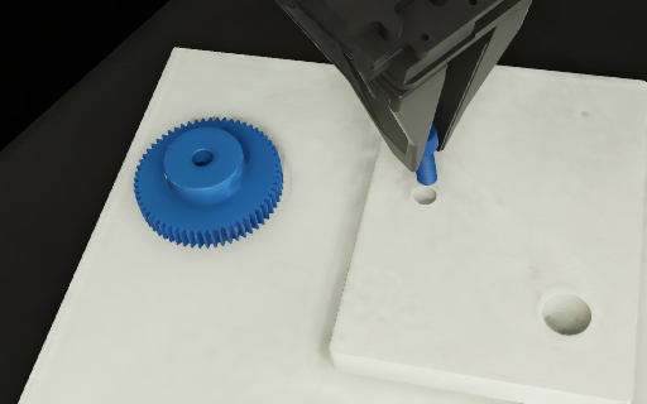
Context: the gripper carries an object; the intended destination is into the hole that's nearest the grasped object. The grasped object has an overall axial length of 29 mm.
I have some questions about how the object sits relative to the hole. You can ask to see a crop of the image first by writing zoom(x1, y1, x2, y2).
zoom(360, 130, 490, 260)
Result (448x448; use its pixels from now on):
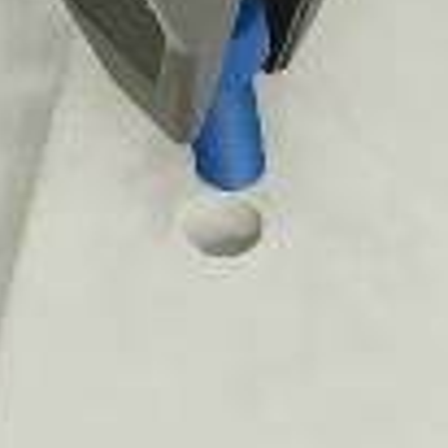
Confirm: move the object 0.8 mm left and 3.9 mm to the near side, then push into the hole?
Not yet. Swing the object's top 6° right, pivoting on its leading end. Then make that move, and slide it straight in.
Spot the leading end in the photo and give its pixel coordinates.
[231, 165]
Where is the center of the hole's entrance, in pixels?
[223, 225]
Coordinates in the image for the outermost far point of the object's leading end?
[231, 137]
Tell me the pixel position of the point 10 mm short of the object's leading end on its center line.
[221, 111]
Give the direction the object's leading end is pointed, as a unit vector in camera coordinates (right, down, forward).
[0.19, 0.59, 0.79]
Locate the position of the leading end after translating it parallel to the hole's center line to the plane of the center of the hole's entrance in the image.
[230, 198]
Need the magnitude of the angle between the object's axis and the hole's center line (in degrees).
6
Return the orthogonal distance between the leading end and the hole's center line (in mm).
4.0
